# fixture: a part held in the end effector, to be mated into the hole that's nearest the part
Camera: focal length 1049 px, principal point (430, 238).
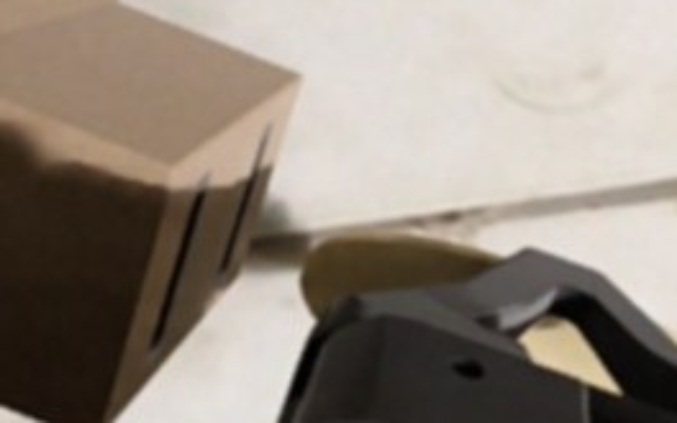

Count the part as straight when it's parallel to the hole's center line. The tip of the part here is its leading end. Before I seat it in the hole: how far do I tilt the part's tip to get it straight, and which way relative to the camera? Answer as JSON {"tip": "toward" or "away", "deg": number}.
{"tip": "toward", "deg": 3}

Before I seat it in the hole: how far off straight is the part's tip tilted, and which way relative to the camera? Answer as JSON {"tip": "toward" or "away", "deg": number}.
{"tip": "away", "deg": 3}

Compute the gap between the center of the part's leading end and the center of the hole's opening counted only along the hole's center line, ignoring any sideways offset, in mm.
18.4

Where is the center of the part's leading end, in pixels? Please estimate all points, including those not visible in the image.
(305, 264)

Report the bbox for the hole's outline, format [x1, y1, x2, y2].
[147, 185, 207, 355]

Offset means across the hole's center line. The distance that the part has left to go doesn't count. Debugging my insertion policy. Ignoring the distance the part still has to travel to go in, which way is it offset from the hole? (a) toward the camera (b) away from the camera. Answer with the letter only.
b

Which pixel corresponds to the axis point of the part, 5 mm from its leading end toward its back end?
(332, 276)

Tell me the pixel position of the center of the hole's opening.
(176, 272)

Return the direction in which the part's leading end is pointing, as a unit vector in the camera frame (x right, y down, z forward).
[-0.91, -0.41, 0.05]

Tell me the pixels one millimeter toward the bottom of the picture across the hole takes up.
6.2

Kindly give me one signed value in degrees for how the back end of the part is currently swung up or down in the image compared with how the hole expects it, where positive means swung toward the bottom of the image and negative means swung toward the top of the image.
+3°

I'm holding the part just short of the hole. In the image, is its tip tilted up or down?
Up

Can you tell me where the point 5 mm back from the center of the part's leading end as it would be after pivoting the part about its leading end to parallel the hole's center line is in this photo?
(332, 275)

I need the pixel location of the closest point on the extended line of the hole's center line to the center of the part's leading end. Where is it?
(281, 313)

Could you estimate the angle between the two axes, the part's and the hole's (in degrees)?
4

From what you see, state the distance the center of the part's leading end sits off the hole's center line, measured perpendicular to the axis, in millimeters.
10.5
